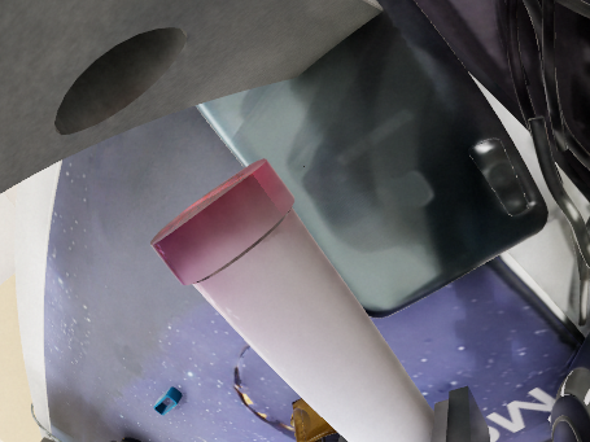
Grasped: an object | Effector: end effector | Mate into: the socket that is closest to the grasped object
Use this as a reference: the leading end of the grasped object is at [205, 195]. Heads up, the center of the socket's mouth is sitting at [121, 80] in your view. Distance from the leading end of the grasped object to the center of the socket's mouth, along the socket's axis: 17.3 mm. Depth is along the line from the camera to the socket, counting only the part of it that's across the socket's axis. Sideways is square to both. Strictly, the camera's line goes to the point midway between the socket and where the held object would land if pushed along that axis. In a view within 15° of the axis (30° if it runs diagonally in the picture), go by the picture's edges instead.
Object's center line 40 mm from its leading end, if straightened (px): [401, 409]
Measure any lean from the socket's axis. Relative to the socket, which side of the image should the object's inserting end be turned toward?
Left
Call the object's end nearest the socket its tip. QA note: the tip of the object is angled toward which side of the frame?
Right
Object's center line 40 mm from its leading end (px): [372, 407]
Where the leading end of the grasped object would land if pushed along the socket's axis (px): [125, 89]
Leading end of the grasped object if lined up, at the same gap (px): [205, 192]
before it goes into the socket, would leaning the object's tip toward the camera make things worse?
yes
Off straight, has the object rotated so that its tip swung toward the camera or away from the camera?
Toward the camera
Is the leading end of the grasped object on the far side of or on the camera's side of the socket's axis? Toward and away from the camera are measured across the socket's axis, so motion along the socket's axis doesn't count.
Far side
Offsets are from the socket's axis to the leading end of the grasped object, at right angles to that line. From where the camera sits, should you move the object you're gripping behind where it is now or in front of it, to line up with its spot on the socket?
In front
